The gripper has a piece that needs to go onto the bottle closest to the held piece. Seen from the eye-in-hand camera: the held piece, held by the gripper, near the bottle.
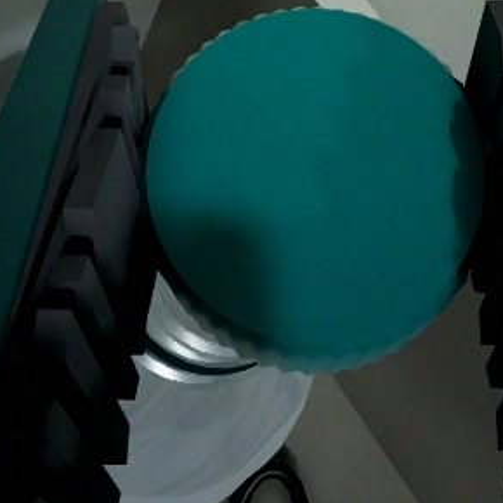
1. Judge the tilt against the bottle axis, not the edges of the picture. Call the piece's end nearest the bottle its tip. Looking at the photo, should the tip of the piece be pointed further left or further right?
It should be pointed further left.

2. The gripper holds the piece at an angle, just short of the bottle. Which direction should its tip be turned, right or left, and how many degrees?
Left, 19.2 degrees

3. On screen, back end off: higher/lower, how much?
Higher, 2.2°
